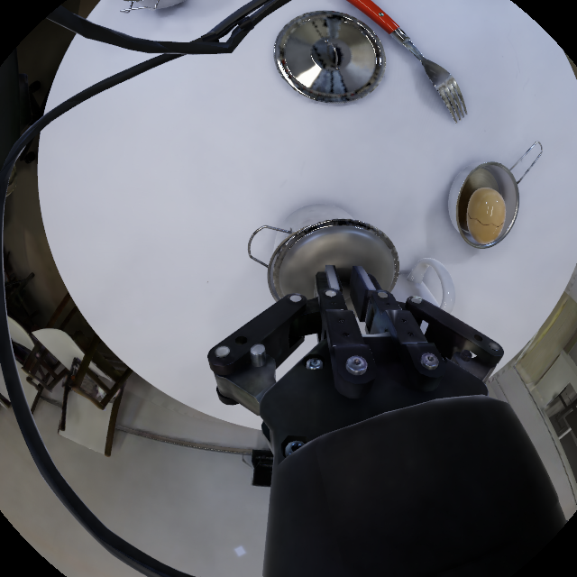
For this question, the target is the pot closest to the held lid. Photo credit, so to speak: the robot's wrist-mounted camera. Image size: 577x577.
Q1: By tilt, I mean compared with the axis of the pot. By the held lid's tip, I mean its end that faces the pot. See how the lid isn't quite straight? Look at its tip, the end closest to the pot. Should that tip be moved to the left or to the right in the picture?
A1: Left

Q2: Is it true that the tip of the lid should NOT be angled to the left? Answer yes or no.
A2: no

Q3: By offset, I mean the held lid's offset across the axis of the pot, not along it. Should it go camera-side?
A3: No.

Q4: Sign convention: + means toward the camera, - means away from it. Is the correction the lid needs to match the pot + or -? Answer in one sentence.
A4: The correction is -.

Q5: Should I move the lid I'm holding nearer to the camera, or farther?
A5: I should move it farther.

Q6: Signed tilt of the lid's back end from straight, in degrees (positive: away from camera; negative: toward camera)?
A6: +6°

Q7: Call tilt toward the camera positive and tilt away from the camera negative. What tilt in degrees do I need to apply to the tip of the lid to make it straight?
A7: -6°

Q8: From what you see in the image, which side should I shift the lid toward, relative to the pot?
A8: The left

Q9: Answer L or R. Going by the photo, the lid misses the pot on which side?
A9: R
